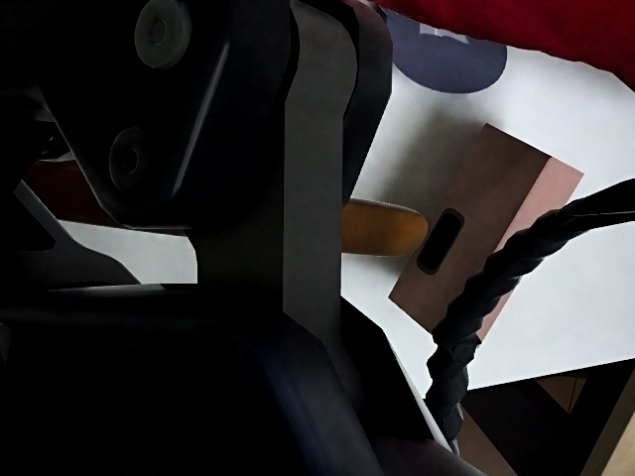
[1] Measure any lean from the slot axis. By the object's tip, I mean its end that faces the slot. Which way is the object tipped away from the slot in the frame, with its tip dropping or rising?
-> rising
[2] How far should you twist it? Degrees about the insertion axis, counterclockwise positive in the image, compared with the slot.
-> +4.7
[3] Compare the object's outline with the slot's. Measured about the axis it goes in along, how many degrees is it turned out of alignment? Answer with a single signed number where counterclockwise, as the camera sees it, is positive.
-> -4.7 degrees
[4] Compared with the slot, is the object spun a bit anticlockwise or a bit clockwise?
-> clockwise
